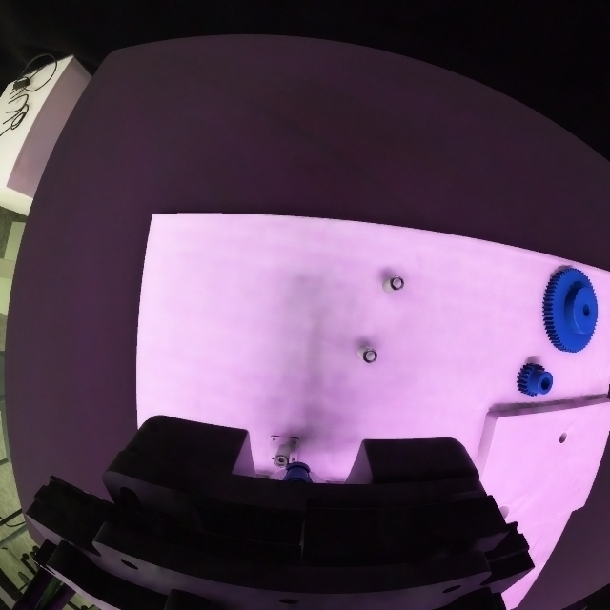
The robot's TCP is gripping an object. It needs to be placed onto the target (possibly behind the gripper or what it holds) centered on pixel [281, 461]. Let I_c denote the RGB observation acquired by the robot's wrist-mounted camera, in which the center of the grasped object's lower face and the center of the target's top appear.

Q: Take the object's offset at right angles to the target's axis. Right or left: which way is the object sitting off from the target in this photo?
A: right
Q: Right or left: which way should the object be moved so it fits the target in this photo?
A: left
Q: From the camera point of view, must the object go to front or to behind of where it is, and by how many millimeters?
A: To front, 2.8 mm
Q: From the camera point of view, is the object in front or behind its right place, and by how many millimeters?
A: Behind, 2.8 mm
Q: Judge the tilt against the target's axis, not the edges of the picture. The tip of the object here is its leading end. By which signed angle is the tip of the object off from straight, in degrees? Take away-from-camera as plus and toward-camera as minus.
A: -8°
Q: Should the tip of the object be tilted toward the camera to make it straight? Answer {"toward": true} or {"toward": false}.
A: {"toward": false}
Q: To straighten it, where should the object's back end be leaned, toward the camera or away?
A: It should be leaned toward the camera.
